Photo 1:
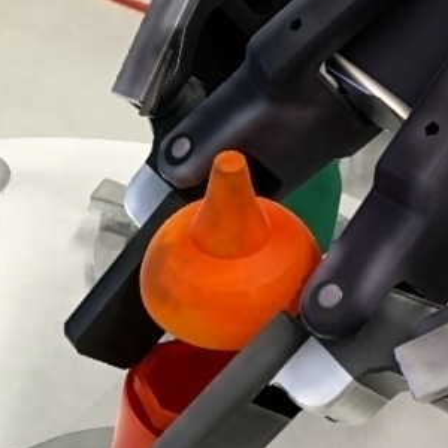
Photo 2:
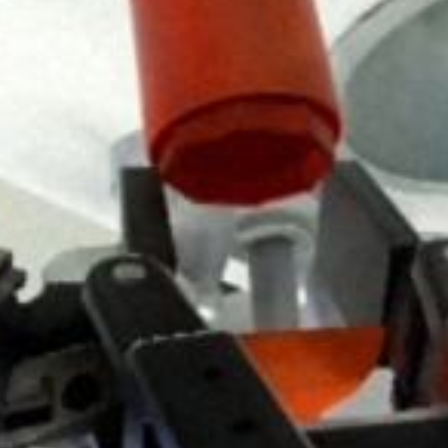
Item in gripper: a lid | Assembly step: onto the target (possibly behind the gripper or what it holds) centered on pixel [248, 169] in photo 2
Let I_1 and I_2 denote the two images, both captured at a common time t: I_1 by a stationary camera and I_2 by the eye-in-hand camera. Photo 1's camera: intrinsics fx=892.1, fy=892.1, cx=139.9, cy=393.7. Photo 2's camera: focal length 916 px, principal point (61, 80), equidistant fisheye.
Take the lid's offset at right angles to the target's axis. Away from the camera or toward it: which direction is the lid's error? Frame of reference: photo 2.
Away from the camera.

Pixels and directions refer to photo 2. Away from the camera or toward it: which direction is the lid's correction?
Toward the camera.

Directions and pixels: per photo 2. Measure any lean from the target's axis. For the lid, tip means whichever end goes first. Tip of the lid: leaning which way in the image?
Right

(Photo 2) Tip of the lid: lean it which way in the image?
Left

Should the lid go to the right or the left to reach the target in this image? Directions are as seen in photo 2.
The left

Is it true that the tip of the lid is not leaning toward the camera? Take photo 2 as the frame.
No

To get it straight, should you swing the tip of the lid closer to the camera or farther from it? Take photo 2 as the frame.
farther
